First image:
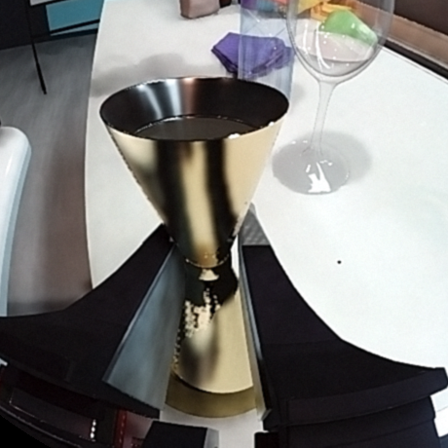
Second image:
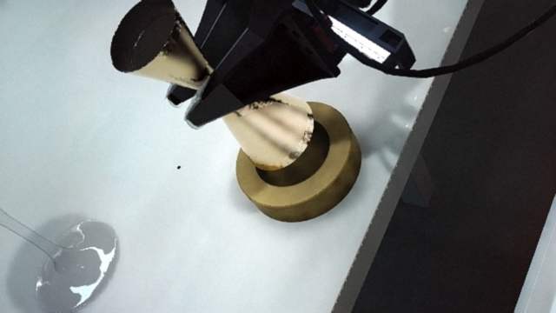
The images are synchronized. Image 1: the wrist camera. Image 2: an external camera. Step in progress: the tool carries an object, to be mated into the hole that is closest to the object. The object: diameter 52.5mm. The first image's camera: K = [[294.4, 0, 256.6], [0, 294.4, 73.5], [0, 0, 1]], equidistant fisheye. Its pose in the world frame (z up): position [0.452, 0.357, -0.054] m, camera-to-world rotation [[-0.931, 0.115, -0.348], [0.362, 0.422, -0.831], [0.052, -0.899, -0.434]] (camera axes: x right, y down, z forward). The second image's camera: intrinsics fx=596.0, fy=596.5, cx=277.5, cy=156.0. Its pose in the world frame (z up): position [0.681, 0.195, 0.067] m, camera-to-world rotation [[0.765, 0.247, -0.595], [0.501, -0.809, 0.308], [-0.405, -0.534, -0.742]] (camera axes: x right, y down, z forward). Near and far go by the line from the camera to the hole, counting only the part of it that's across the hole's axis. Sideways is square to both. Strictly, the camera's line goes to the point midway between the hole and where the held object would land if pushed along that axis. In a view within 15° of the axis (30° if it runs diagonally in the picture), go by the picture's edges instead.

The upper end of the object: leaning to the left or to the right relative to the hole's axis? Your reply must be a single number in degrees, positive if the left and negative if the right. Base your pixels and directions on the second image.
12.0

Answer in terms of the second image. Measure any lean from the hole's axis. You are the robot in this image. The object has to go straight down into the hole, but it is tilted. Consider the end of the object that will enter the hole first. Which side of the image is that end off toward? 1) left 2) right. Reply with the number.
2

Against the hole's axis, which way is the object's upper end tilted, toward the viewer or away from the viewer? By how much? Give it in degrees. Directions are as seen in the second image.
3.7° toward

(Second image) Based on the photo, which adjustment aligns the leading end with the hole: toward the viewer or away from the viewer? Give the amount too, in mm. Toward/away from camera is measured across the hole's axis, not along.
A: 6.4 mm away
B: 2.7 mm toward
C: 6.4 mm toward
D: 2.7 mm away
C

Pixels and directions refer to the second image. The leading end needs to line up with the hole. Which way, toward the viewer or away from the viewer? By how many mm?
6.4 mm toward
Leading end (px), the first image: (221, 345)
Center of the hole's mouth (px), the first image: (210, 347)
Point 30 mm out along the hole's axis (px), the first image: (205, 335)
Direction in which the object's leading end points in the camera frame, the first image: [-0.02, 0.97, 0.23]
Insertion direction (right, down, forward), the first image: [-0.05, 0.90, 0.43]
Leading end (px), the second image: (278, 132)
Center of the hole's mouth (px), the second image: (291, 151)
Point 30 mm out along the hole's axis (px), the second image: (272, 125)
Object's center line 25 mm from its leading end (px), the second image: (256, 116)
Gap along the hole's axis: 15.4 mm
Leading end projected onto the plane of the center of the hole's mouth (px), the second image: (287, 145)
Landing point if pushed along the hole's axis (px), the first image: (222, 350)

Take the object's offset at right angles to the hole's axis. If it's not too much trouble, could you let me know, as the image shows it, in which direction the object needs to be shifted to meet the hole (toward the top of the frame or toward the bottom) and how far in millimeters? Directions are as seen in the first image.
Toward the top of the frame, 1.2 mm

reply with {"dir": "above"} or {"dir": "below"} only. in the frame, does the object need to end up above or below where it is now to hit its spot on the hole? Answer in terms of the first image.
{"dir": "above"}
